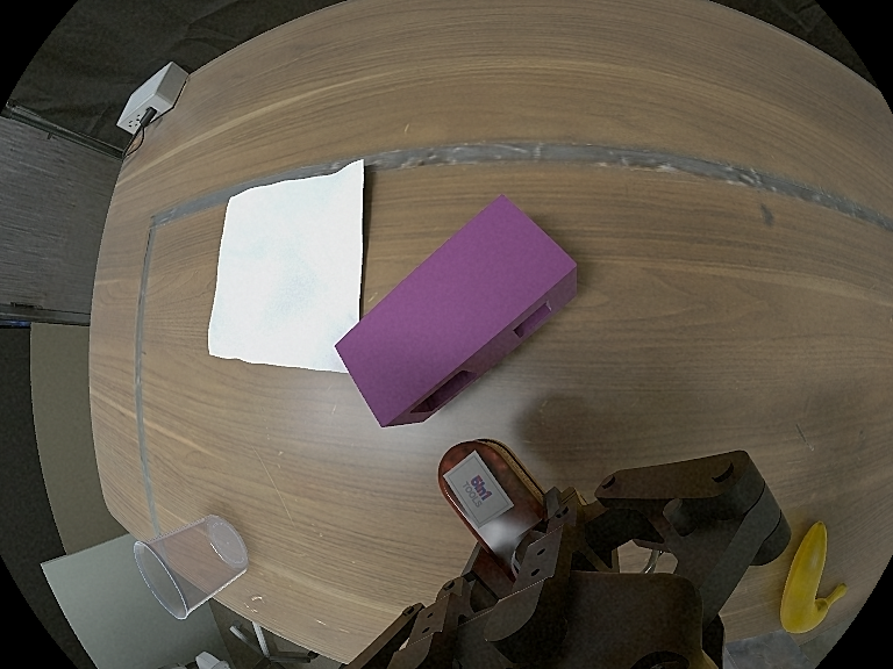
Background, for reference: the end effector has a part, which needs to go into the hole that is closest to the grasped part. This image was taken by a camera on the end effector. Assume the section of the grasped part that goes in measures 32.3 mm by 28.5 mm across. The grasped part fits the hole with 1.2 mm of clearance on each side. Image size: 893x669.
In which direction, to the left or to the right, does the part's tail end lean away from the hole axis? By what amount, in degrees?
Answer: 3 degrees right

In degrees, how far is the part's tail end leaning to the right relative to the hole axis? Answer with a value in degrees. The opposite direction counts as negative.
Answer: 3

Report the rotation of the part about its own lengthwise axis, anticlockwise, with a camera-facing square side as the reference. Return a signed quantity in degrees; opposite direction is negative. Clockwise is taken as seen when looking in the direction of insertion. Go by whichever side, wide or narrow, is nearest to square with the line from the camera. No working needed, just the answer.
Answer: 18

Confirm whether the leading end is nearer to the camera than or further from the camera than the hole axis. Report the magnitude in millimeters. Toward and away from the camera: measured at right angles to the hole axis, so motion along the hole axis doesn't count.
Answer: Can't tell exactly from this view: somewhere between 16.0 mm nearer and 5.0 mm nearer. A closer look or another angle would help.

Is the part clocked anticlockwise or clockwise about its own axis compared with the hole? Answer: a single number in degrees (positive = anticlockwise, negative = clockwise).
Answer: -2

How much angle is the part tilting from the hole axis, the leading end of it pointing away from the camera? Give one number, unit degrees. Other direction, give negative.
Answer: 4

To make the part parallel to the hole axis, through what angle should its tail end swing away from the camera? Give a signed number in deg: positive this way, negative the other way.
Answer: 4

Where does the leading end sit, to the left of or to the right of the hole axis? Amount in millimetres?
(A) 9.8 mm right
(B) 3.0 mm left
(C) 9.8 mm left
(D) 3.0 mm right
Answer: C

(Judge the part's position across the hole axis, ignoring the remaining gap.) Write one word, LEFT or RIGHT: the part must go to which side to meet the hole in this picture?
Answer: RIGHT

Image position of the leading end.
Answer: [458, 446]

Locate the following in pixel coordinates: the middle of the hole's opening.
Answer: [445, 392]

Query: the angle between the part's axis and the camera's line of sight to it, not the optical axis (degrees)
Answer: 82

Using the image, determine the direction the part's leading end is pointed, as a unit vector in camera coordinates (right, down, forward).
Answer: [-0.60, -0.69, 0.41]

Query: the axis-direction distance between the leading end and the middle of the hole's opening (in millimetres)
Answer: 27.3

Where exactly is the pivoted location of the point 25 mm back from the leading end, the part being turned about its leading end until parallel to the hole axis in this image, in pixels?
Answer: [489, 489]

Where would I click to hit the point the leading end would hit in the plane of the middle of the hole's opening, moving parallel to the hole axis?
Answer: [426, 400]
